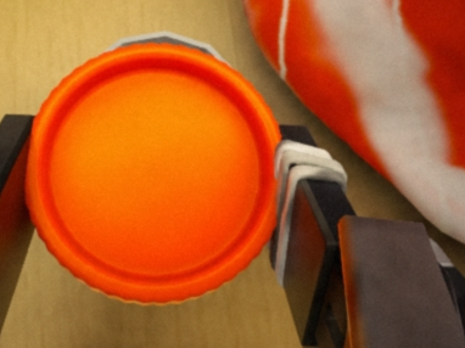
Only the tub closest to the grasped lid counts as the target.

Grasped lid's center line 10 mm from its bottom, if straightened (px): (155, 162)
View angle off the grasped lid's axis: 13 deg
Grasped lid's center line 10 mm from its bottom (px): (156, 161)
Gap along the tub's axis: 0.0143 m
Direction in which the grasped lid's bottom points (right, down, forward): [-0.04, 0.33, 0.94]

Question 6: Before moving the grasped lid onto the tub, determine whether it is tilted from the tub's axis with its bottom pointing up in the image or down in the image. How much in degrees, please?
Down, 1 deg
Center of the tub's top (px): (160, 115)
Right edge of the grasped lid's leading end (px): (279, 173)

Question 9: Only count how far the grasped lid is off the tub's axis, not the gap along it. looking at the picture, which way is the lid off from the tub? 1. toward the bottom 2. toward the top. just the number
1
